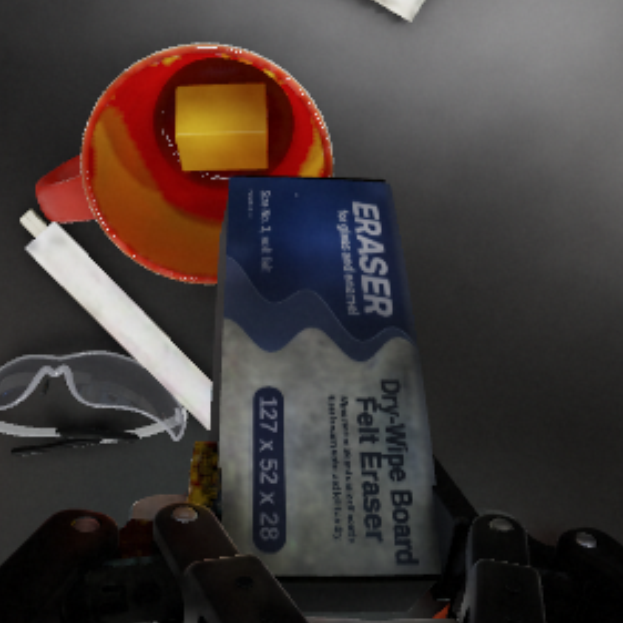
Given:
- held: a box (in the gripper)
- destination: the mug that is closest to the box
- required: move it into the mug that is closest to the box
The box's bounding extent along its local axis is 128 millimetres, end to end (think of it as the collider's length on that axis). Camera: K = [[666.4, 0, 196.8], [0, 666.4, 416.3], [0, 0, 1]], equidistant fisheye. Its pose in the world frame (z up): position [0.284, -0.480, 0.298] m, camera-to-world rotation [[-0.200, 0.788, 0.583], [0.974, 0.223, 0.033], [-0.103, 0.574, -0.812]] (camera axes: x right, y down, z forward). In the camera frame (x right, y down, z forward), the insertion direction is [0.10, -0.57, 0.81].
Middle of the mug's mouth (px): (204, 169)
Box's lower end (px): (300, 207)
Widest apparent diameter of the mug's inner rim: 238 px
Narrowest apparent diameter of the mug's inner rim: 224 px
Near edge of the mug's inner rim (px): (214, 51)
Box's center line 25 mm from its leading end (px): (306, 261)
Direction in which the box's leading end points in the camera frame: [0.02, -0.86, 0.51]
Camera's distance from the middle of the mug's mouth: 23.8 cm
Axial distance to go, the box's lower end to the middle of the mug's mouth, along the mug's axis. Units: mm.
Can't tell exactly when looking along the axis: about 3 to 28 mm. A look from the side would settle it.
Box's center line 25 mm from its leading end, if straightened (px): (303, 232)
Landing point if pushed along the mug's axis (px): (298, 195)
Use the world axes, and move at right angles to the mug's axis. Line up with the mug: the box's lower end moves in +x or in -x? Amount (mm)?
1 mm -x
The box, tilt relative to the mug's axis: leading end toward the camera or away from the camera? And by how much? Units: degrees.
24° toward
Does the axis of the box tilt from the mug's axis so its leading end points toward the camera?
Yes
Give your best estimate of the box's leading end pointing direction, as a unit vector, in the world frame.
[-0.39, -0.15, -0.91]
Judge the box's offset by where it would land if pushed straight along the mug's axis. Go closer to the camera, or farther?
Closer.
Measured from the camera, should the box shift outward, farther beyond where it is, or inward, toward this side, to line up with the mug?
Inward
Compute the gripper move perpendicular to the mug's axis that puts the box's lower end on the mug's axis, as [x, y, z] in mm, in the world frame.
[-1.2, -34.2, 0.0]
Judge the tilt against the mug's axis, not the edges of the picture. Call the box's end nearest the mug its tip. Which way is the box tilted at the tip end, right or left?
Left
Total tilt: 25°
